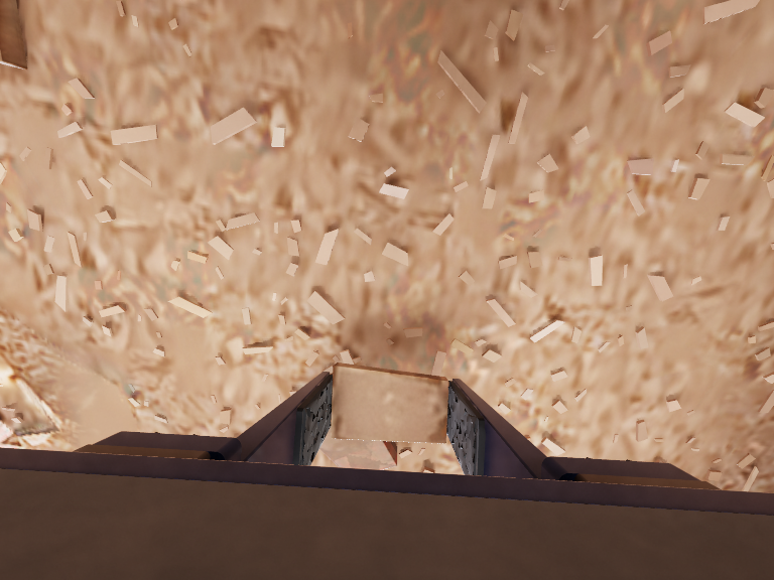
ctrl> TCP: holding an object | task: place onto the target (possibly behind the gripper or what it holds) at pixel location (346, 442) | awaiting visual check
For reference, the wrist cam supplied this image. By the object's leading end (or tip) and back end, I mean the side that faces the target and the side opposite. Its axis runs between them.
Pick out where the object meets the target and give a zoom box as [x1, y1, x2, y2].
[140, 180, 540, 580]
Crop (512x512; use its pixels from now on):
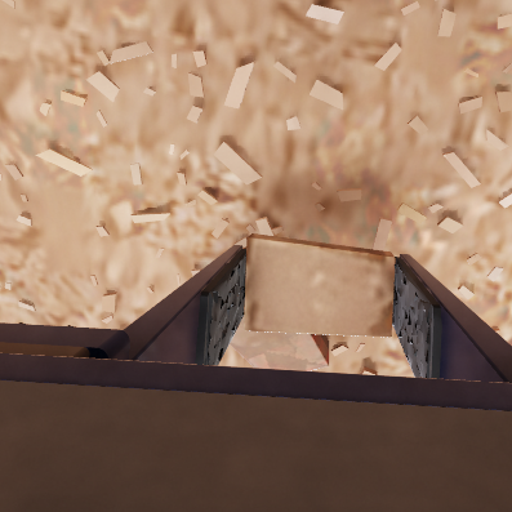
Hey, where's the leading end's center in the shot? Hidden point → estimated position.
[319, 280]
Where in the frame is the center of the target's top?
[263, 336]
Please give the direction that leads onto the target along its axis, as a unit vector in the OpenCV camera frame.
[0.05, -0.29, 0.95]
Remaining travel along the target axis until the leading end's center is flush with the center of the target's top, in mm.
6 mm
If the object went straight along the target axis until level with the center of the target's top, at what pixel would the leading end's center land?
[320, 271]
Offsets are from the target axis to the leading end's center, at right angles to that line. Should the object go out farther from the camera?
Yes
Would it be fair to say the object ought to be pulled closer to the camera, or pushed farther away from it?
pushed
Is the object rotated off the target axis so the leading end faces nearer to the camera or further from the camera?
further
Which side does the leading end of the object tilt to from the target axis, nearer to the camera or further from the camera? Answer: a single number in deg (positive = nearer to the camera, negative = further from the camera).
-21
